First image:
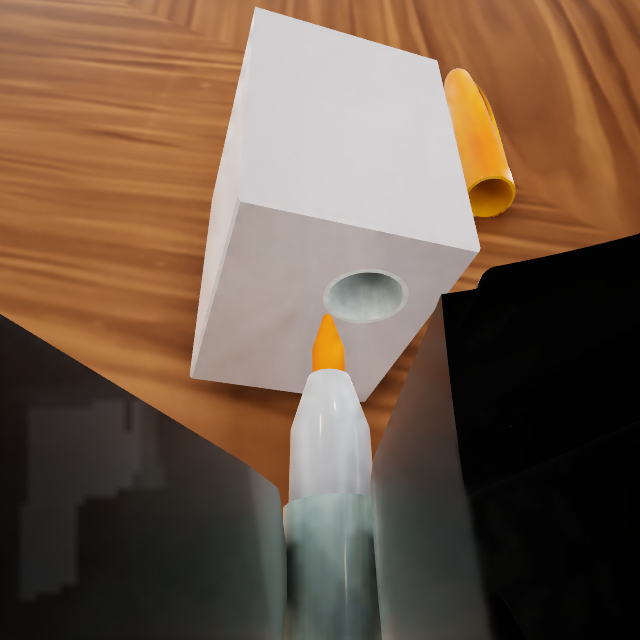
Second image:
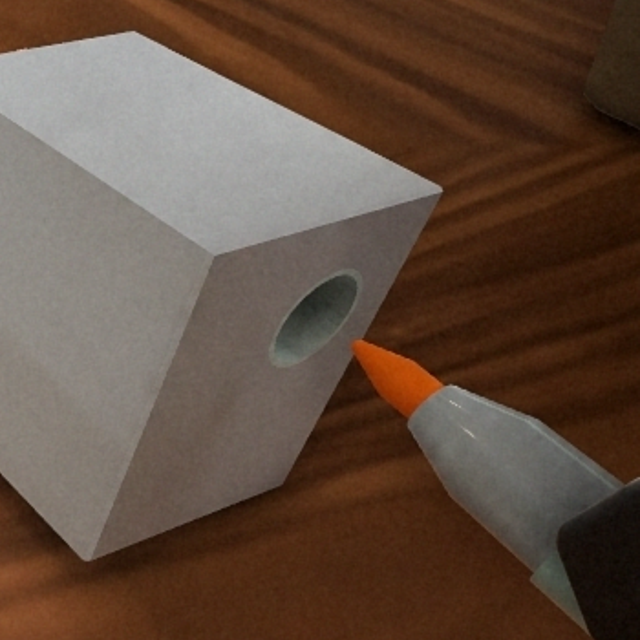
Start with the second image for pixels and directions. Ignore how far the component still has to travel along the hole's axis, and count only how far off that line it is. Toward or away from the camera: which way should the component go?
Away from the camera

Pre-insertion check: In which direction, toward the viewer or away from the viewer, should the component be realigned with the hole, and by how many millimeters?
Away from the viewer, 10 mm

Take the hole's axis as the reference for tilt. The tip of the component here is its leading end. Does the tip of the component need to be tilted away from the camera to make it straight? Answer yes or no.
yes

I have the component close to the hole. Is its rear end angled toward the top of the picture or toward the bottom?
Bottom
